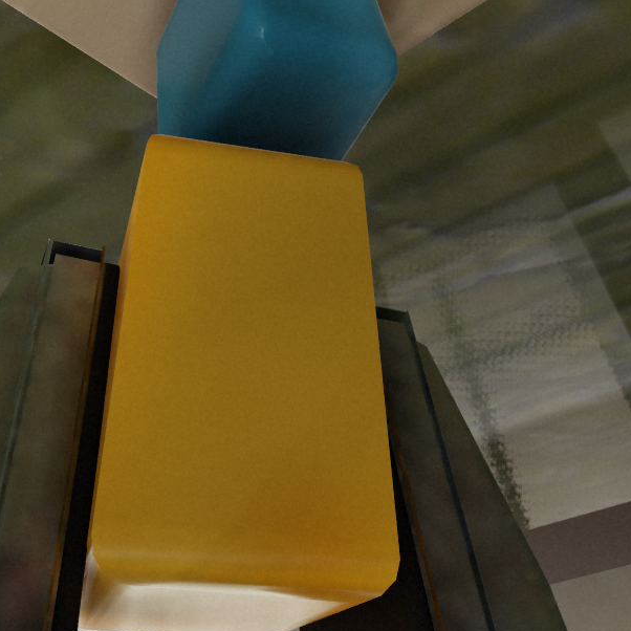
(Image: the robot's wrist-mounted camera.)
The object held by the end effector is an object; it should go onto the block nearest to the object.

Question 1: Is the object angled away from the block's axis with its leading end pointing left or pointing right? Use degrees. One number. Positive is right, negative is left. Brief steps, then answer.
Leading end at (218, 229)
30 mm back along its center line: (198, 593)
If it were straight, that would be at (253, 586)
The difference has a component of 57.9 px left
At about 13.51 px/mm, that's 57.9 / 13.51 = 4.3 mm
Its tail end leans asin(4.3 / 30) = 8° that way, so its leading end points right
Final answer: 8
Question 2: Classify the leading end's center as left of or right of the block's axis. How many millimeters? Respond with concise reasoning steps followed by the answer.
Leading end at (218, 229), block at (284, 138)
Gap along the axis ≈ 10.9 mm
Pushed straight on, it lands at (210, 146)
Its miss has a component of 74.0 px left
Scale that way ≈ 8.76 px/mm
Offset = 74.0 / 8.76 = 8.4 mm
Final answer: Left, 8.4 mm
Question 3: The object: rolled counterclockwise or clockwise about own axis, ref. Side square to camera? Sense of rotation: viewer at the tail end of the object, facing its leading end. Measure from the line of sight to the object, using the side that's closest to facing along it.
Clockwise
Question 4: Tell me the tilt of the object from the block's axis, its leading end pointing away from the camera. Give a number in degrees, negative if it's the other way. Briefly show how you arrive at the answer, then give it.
If it were straight, the object would be seen about 58° from end-on
It's seen about 61° from end-on
Its tail end leans 61 - 58 = 3° farther from the camera, so its leading end points closer to the camera
Final answer: -3
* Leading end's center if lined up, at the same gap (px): (300, 221)
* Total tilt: 9 degrees
